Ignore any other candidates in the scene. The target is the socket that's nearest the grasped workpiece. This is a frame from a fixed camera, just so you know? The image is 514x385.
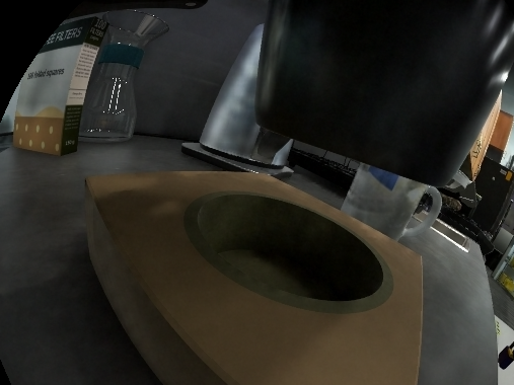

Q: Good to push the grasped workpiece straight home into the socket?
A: Not yet. Swing the grasped workpiece's top 5 degrees right and 9 degrees away from the camera, pivoting on its bottom. Shift the grasped workpiece 6 mm left and 5 mm away from the camera. Then slide it straight in.
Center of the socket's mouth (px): [296, 232]
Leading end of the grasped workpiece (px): [353, 145]
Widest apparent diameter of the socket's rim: 197 px
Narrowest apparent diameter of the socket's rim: 84 px
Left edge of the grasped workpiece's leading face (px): [261, 121]
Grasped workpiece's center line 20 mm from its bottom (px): [372, 85]
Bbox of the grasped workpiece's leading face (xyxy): [254, 121, 445, 189]
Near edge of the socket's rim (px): [268, 285]
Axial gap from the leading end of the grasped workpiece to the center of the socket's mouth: 35 mm
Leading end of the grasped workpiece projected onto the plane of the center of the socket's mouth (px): [310, 244]
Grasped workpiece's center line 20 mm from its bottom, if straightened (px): [376, 89]
